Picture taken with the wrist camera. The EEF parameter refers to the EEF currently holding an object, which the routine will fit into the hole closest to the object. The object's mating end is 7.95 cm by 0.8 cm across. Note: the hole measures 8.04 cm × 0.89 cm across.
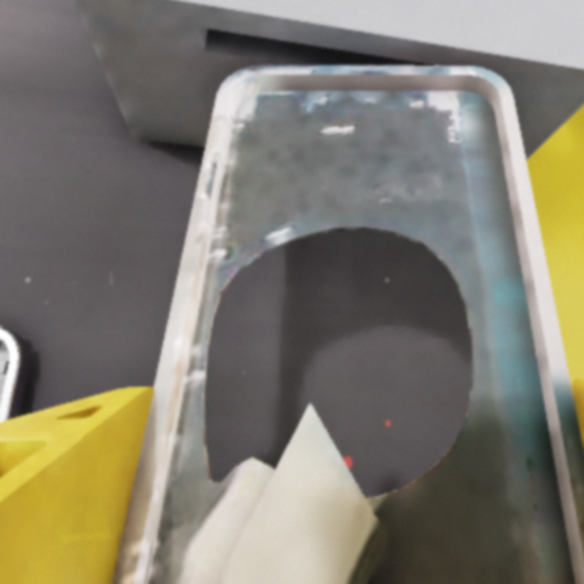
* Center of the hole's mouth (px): (347, 62)
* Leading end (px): (365, 75)
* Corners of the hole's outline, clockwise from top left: (200, 27), (481, 72), (469, 90), (203, 50)
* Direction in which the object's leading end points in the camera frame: [-0.01, -0.87, 0.50]
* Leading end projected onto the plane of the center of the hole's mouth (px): (365, 62)
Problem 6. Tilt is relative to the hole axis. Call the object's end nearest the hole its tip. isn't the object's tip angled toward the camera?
no
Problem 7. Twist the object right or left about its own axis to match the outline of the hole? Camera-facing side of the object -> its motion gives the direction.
Right
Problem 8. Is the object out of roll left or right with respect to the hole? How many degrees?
Left, 12 degrees
